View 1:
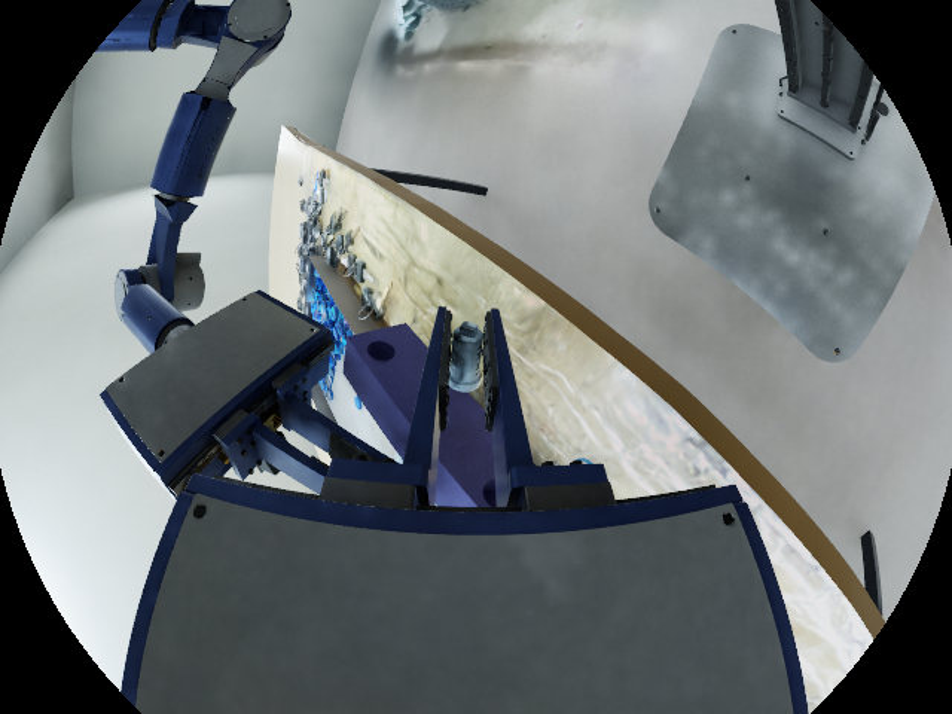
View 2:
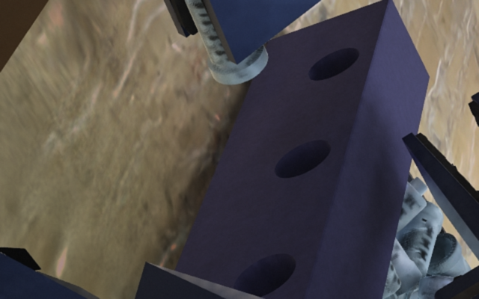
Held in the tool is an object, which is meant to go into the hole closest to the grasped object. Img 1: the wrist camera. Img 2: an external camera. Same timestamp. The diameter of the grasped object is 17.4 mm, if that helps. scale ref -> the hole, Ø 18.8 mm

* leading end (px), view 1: (463, 380)
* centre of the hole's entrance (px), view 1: (432, 416)
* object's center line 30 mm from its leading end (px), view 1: (468, 332)
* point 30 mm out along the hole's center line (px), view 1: (447, 380)
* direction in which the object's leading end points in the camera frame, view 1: [-0.09, 0.78, 0.62]
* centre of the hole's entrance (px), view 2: (302, 158)
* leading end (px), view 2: (240, 65)
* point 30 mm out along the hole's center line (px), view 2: (258, 77)
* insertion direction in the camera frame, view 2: [0.45, 0.80, 0.41]
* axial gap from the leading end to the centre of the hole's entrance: 33 mm
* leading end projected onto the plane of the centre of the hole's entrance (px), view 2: (289, 154)
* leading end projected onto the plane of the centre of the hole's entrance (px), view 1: (445, 419)
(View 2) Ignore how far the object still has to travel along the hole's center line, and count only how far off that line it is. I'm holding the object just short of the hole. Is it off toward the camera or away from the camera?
It's off away from the camera.
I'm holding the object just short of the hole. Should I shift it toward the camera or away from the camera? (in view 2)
I should shift it toward the camera.
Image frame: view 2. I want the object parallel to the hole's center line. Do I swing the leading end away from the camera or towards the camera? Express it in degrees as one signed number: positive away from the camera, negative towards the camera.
-14
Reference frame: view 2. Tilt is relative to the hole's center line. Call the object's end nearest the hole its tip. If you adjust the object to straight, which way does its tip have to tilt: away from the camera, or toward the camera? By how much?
Toward the camera, 14 degrees
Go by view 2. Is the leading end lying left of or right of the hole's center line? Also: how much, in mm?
left, 3 mm
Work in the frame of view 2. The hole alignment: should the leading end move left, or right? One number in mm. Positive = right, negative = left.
3
